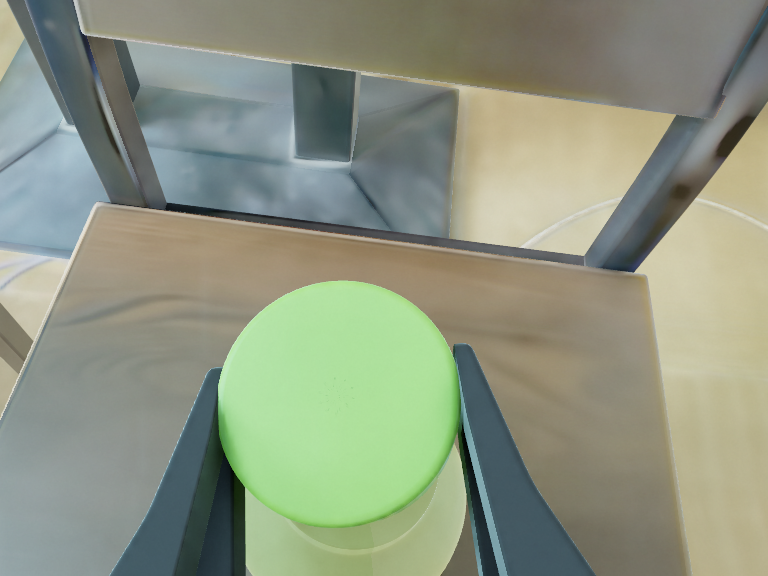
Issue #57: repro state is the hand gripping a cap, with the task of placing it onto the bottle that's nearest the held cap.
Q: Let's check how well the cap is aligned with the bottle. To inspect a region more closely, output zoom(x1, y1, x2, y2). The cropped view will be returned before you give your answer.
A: zoom(150, 176, 550, 576)
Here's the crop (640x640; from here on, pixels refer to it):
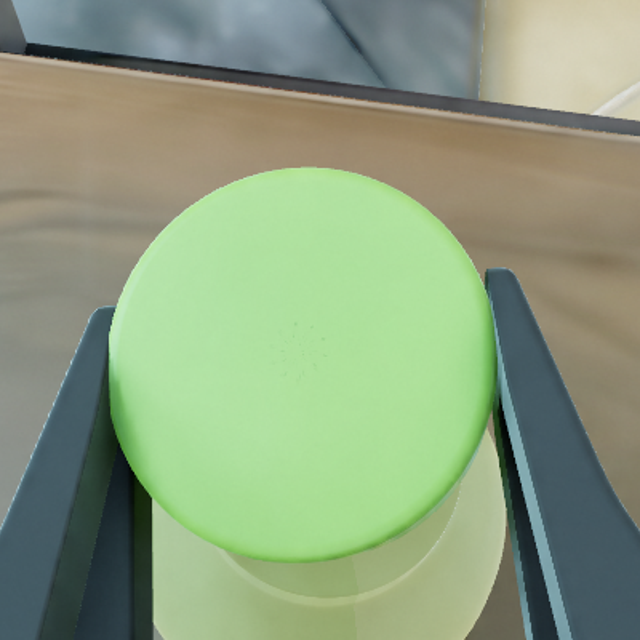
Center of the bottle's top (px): (329,450)
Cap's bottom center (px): (320,377)
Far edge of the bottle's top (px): (349,322)
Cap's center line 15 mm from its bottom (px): (305,360)
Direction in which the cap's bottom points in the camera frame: [0.07, 0.32, 0.94]

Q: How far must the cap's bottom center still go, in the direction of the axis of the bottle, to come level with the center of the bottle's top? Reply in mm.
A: Unclear from nearly end-on: roughly 4 to 21 mm. A side view would help.
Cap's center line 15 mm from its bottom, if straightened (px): (325,340)
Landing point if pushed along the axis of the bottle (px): (316,407)

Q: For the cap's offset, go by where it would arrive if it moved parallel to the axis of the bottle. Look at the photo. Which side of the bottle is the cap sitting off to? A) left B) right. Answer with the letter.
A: A

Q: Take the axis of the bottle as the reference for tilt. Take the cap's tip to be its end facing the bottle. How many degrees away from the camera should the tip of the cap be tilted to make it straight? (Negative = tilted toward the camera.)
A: -11°

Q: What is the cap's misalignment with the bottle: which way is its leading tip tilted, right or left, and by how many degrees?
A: Right, 8 degrees

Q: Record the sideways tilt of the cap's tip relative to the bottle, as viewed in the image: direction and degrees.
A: Right, 8°

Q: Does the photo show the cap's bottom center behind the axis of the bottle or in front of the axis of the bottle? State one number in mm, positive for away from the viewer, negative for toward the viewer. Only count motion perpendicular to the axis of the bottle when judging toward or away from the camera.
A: +6.2

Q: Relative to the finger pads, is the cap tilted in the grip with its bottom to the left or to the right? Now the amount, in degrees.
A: 2° right
